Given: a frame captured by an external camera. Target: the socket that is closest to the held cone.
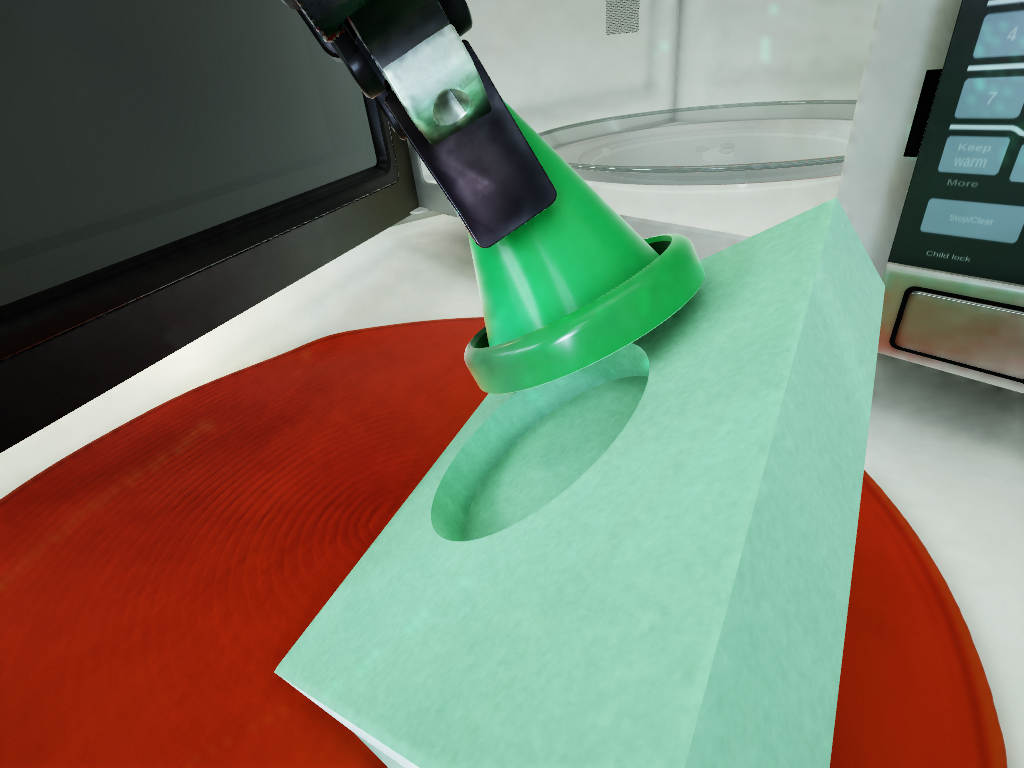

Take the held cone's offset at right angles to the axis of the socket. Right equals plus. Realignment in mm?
-29.8 mm
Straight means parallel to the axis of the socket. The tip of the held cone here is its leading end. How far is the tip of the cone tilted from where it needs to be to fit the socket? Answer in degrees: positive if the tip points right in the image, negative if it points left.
-10.2°
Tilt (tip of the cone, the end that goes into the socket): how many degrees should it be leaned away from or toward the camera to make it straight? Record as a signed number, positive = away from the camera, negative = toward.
1.8°
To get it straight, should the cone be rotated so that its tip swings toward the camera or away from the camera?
Away from the camera
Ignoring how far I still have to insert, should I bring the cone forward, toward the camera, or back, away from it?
I should bring it forward.
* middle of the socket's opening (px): (532, 431)
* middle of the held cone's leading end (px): (585, 327)
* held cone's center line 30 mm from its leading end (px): (536, 232)
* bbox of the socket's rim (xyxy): [431, 342, 648, 541]
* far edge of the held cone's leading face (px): (561, 313)
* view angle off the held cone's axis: 76.4°
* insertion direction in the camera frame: [0.63, 0.73, 0.28]
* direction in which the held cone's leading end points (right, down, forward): [0.48, 0.84, 0.26]
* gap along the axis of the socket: 9.0 mm
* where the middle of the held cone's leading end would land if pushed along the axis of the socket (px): (603, 350)
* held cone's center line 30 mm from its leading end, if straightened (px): (520, 243)
